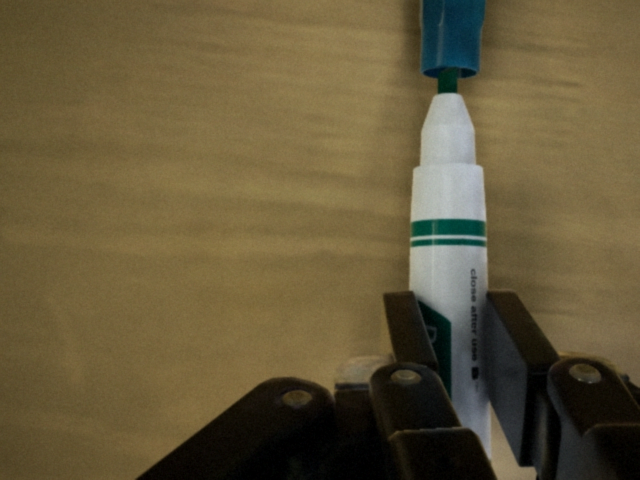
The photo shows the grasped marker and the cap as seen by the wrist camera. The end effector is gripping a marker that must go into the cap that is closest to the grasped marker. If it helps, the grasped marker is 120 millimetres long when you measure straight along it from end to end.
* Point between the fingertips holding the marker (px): (444, 330)
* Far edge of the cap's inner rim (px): (449, 78)
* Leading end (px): (449, 65)
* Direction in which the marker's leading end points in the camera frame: [0.01, -1.00, 0.09]
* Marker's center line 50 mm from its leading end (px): (449, 280)
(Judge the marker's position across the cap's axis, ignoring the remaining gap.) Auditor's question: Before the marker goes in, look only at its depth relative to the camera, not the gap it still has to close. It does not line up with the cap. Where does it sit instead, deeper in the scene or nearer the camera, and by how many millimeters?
Nearer the camera, 9.9 mm
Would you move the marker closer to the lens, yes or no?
No
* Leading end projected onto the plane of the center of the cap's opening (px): (449, 63)
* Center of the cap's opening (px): (449, 73)
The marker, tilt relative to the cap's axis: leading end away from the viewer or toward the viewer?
Away
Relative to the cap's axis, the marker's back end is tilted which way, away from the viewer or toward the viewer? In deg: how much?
Toward, 5°
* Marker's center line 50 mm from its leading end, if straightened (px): (441, 280)
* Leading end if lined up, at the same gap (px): (449, 75)
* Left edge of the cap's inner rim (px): (423, 73)
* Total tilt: 5°
